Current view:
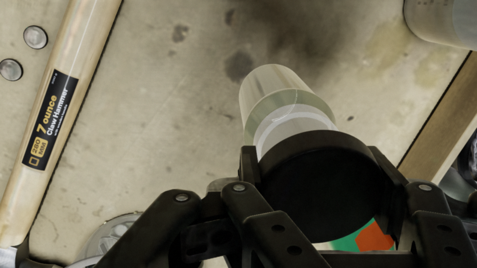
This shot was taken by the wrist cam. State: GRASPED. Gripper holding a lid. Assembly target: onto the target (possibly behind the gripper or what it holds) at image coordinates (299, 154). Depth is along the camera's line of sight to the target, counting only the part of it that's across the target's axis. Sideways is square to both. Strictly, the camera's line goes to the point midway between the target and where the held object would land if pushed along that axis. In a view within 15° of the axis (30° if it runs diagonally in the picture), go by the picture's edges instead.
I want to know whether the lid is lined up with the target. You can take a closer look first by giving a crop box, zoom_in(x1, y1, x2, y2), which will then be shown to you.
zoom_in(150, 20, 390, 260)
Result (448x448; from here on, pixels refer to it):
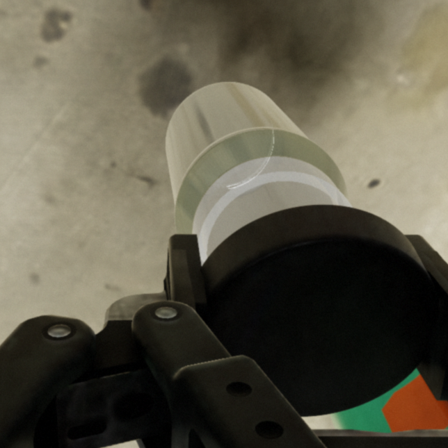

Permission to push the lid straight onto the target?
No. Tilt the lid's tail end 6° right and 11° towards the camera, pivoting on its leading end. Move the lid 2.9 mm towards the camera. Then guide it straight on.
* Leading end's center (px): x=305, y=300
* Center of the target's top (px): x=279, y=250
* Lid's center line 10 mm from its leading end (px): x=315, y=332
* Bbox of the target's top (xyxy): [196, 171, 361, 322]
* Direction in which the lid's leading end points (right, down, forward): [-0.03, -0.56, 0.83]
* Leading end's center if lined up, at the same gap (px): x=299, y=290
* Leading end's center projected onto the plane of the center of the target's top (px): x=285, y=259
